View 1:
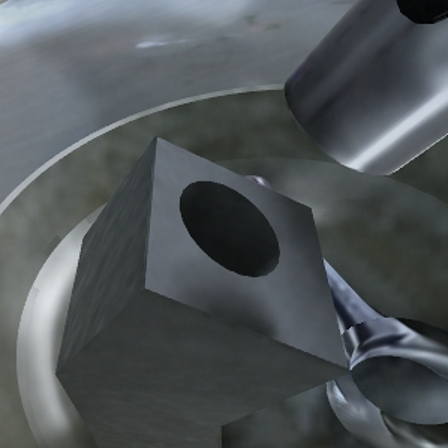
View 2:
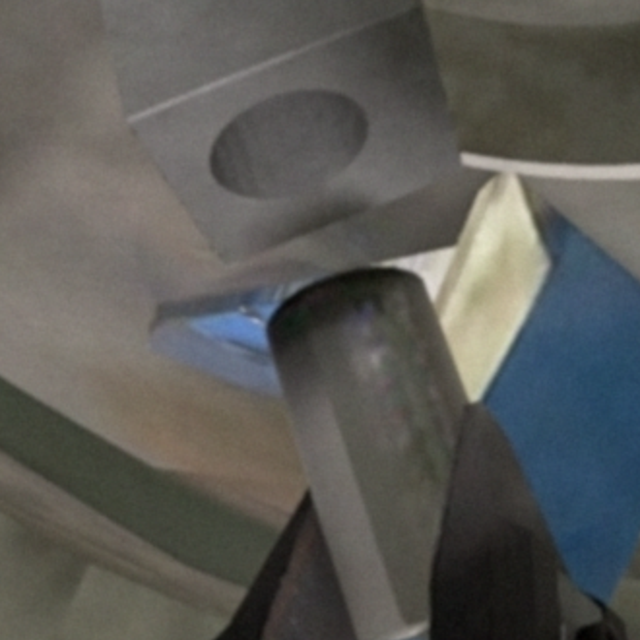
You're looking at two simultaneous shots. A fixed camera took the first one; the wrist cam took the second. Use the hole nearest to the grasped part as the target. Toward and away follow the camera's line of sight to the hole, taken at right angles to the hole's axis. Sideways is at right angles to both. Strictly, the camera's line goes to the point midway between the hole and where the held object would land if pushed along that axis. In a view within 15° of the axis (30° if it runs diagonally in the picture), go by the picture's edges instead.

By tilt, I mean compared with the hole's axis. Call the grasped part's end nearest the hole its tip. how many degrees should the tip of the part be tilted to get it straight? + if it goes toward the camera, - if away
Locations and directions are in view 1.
+4°

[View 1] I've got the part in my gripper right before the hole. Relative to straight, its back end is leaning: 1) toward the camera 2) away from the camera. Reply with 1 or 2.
1
